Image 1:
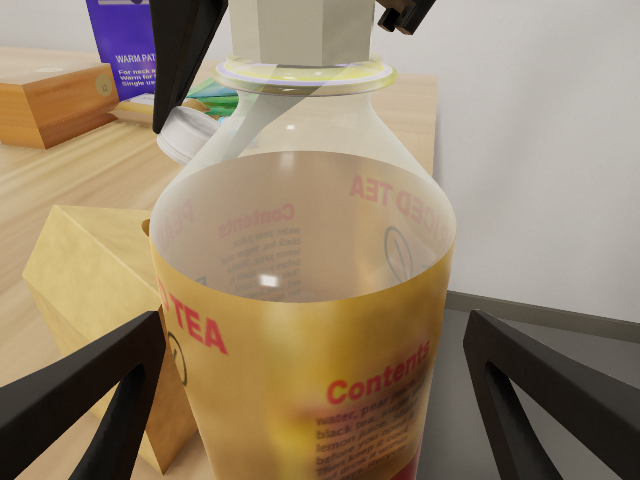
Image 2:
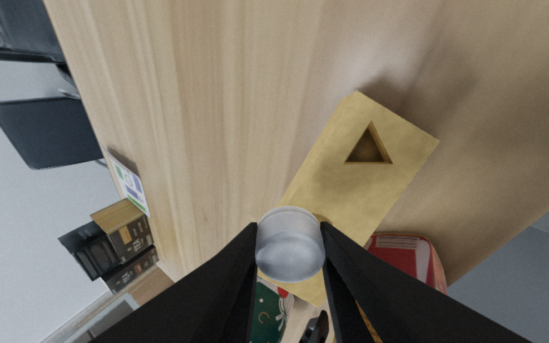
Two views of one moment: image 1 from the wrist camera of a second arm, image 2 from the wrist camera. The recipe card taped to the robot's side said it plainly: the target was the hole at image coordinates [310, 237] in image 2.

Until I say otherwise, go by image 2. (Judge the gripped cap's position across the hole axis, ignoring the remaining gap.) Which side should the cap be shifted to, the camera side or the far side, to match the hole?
The far side, 22.6 mm.

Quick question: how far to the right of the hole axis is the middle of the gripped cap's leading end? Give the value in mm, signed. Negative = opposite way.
-11.4

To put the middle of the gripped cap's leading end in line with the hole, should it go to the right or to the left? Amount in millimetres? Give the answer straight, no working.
11.4 mm right

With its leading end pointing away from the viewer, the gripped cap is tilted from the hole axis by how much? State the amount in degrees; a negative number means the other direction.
-13

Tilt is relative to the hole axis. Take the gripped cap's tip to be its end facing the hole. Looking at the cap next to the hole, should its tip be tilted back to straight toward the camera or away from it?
Its tip should be tilted back away from the camera.
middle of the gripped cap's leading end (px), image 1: x=189, y=153
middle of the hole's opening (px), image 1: x=180, y=239
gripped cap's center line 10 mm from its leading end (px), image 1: x=198, y=135
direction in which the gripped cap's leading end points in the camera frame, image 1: [-0.54, 0.74, 0.41]
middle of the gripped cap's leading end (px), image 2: x=288, y=232
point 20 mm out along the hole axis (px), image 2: x=315, y=256
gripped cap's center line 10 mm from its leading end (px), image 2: x=289, y=248
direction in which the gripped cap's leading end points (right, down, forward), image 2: [0.02, -0.40, 0.92]
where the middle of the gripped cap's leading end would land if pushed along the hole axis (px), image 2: x=286, y=208
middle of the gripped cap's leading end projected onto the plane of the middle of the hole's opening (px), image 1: x=159, y=211

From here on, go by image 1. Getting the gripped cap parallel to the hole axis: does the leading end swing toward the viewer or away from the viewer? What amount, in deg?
13° toward

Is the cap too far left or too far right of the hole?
left
